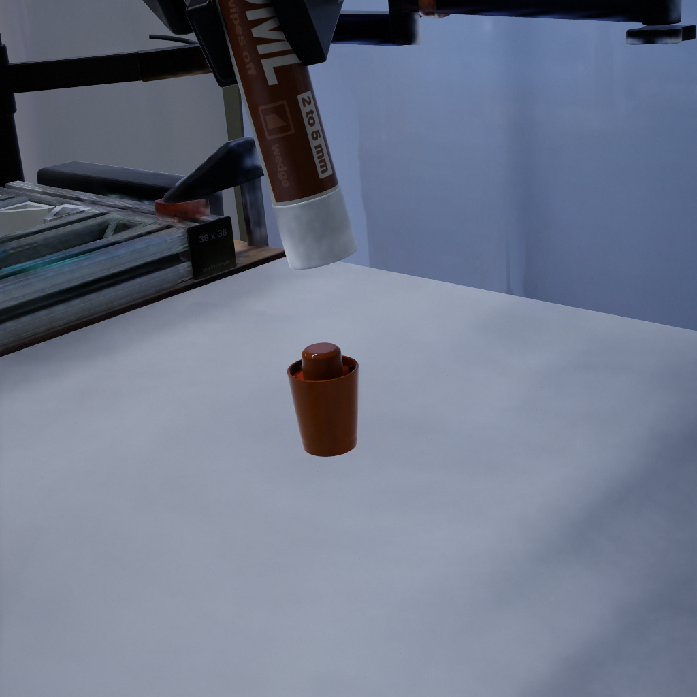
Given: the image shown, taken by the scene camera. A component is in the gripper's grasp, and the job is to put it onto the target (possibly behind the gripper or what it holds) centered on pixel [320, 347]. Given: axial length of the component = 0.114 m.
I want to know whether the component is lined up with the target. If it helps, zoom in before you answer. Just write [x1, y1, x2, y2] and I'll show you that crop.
[130, 70, 480, 420]
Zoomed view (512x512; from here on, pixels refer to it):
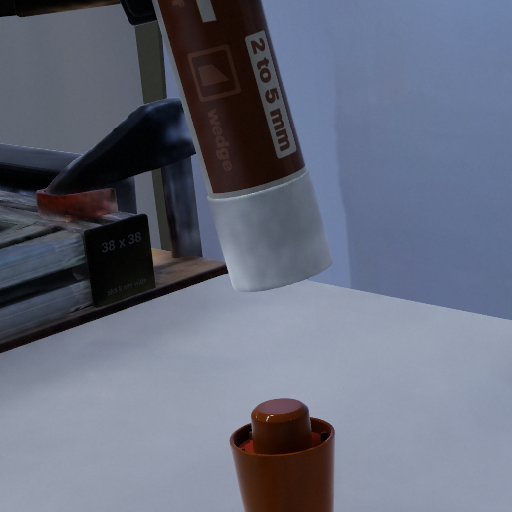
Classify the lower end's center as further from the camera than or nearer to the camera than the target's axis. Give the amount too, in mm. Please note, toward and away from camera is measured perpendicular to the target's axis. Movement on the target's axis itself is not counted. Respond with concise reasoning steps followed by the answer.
Lower end at (283, 274), target at (279, 406)
Gap along the axis ≈ 23.7 mm
Pushed straight on, it lands at (295, 402)
Its miss has a component of 2.4 px further from the camera
Scale that way ≈ 1.98 px/mm
Offset = 2.4 / 1.98 = 1.2 mm
Answer: further, 1.2 mm
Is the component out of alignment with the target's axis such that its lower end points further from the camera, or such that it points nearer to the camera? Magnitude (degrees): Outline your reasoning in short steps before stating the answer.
If it were straight, the component would be seen about 74° from end-on
It's seen about 77° from end-on
Its upper end leans 77 - 74 = 3° further from the camera, so its lower end points nearer to the camera
Answer: nearer, 3°
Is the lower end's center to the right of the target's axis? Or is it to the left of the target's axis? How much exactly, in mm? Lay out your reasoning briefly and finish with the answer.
Lower end at (283, 274), target at (279, 406)
Gap along the axis ≈ 23.7 mm
Pushed straight on, it lands at (295, 402)
Its miss has a component of 16.5 px to the right
Scale that way ≈ 5.62 px/mm
Offset = 16.5 / 5.62 = 2.9 mm
Answer: right, 2.9 mm
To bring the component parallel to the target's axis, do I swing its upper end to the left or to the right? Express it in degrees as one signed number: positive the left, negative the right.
-10
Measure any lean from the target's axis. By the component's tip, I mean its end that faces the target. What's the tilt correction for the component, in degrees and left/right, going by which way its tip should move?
10° left
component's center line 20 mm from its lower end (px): (252, 163)
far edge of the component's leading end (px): (282, 263)
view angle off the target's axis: 69°
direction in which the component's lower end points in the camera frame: [0.26, 0.92, 0.31]
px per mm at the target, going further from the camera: 2.0
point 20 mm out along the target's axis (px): (268, 299)
